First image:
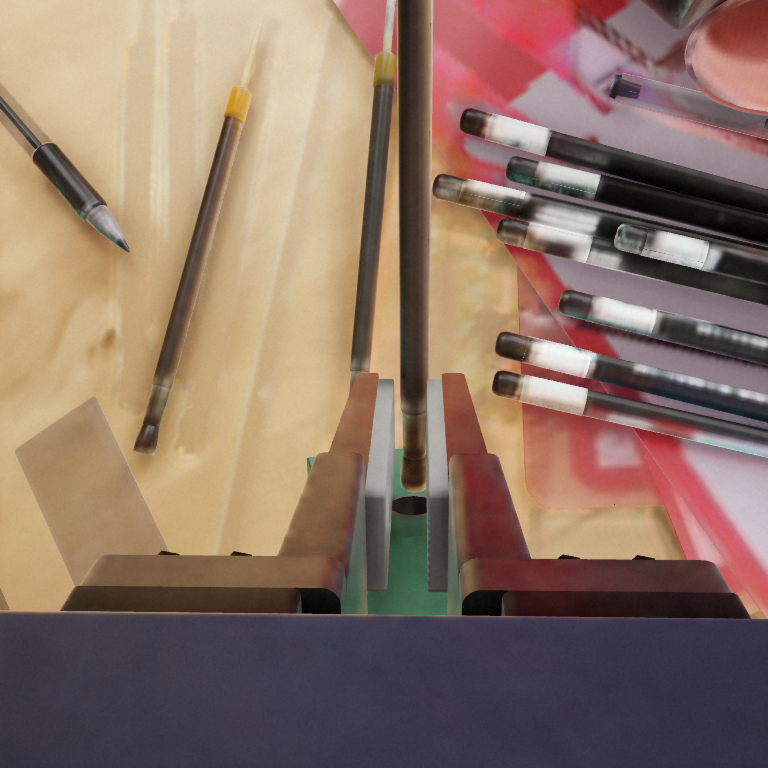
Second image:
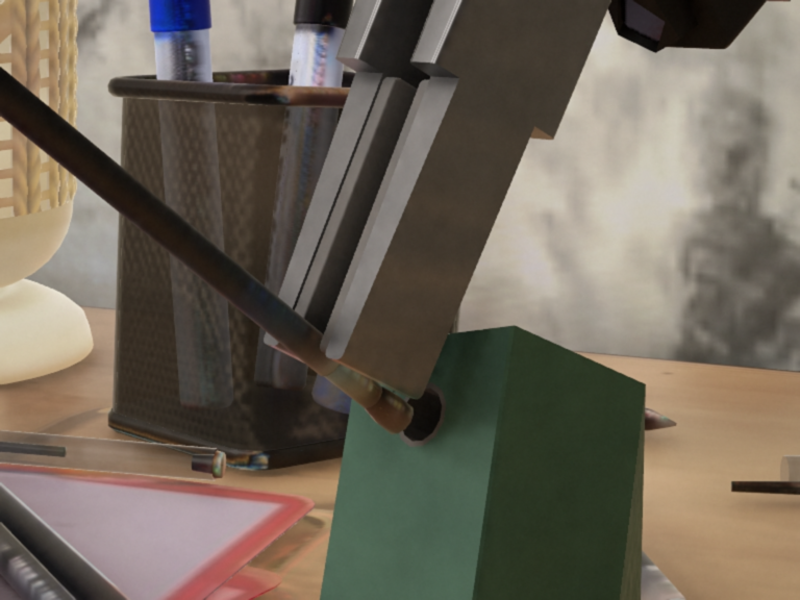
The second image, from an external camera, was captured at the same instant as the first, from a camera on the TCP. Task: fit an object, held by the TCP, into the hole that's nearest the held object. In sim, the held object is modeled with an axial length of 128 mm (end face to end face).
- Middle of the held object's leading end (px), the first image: (414, 483)
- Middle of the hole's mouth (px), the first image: (412, 505)
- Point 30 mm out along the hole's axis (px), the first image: (410, 366)
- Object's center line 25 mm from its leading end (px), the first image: (414, 381)
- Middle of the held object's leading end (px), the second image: (399, 419)
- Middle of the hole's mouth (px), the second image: (421, 414)
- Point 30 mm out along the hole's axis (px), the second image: (293, 364)
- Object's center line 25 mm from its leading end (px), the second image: (306, 342)
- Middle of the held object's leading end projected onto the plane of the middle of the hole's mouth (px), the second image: (415, 425)
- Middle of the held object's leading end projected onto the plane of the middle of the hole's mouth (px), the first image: (414, 501)
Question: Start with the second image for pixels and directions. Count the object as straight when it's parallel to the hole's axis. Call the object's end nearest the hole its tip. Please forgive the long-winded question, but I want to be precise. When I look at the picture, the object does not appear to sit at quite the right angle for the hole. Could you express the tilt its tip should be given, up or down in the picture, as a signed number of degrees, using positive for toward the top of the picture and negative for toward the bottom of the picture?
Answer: +14°
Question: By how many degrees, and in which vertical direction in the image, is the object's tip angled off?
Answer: 14° down
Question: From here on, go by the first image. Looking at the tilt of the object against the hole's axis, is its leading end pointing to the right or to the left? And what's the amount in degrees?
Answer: 1 degree left
